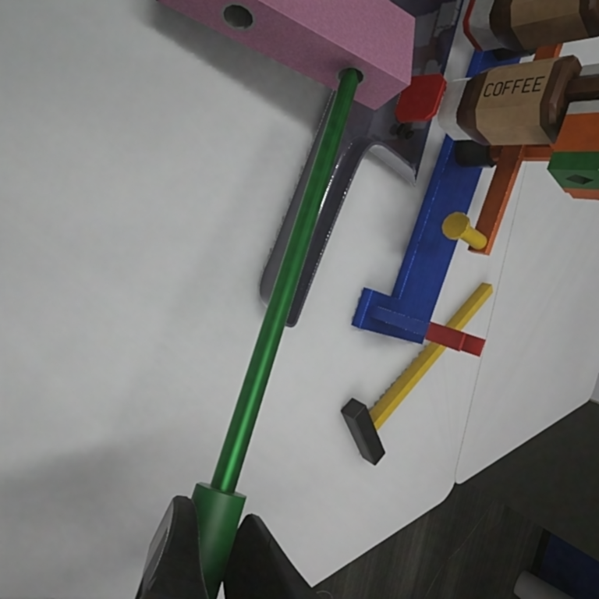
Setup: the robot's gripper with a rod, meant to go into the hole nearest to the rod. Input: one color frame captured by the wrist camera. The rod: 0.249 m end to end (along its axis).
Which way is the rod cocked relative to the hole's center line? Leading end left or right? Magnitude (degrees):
Right, 9°
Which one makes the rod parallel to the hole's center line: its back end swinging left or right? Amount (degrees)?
Right, 9°
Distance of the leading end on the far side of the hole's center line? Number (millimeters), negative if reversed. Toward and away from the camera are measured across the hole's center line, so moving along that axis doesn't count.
-8
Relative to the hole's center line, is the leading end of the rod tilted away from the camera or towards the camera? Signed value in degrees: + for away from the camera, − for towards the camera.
10
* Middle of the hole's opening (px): [350, 76]
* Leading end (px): [352, 71]
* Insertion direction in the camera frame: [0.11, -0.98, 0.18]
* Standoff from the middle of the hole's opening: 3 mm
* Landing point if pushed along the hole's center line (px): [353, 65]
